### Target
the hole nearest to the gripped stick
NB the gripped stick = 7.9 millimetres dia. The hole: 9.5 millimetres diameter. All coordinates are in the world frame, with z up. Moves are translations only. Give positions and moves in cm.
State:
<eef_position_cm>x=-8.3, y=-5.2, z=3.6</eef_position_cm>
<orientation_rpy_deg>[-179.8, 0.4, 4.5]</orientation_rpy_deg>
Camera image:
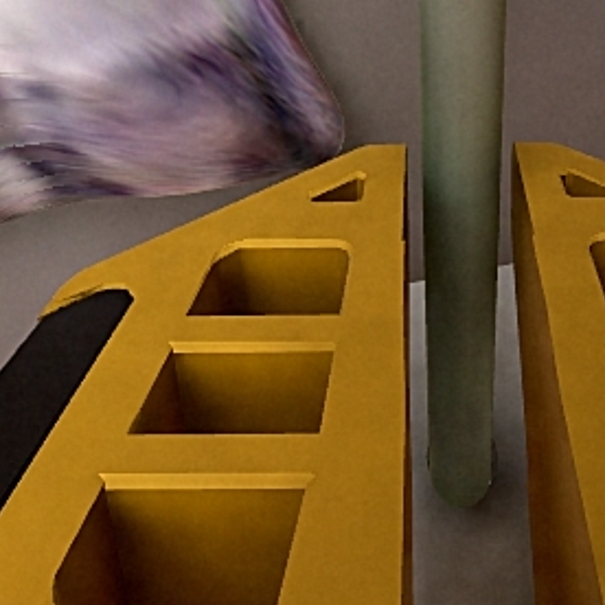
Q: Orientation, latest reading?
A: [-179.8, 0.4, 4.5]
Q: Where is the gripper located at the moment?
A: x=-8.3, y=-5.2, z=3.6
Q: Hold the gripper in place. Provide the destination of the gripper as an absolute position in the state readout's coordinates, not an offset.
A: x=-8.3, y=-5.2, z=3.6
